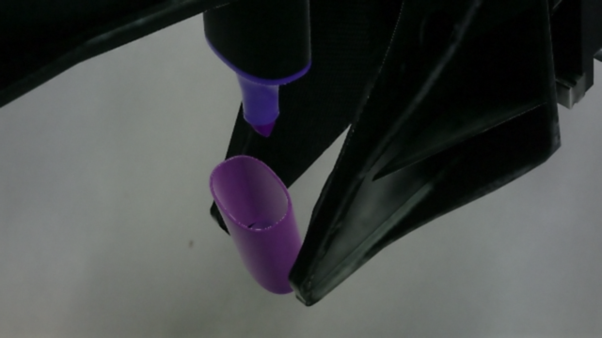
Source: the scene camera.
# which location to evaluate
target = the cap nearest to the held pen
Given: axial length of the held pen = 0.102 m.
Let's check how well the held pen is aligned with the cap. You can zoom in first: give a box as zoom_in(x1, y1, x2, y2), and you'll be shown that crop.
zoom_in(150, 20, 380, 250)
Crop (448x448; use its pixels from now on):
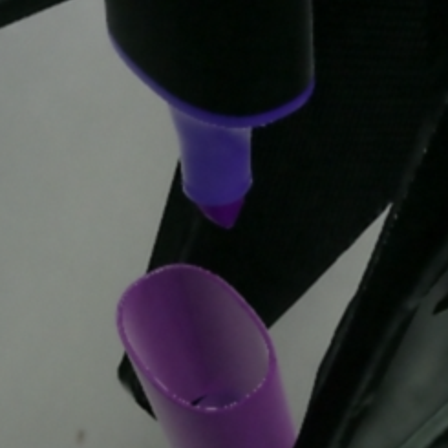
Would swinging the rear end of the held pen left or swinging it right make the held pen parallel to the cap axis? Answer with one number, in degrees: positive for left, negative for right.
10
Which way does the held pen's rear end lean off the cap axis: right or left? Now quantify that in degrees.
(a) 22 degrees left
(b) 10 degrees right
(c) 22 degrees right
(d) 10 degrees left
b
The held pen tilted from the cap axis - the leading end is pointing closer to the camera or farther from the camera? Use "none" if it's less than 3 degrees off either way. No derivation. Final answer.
none
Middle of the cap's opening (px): (193,335)
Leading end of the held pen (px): (219,224)
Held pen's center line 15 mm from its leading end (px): (212,129)
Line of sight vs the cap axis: 40 degrees
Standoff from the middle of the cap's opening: 19.9 mm
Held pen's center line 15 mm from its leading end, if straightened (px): (191,136)
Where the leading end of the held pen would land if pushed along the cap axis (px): (252,327)
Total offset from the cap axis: 7.6 mm
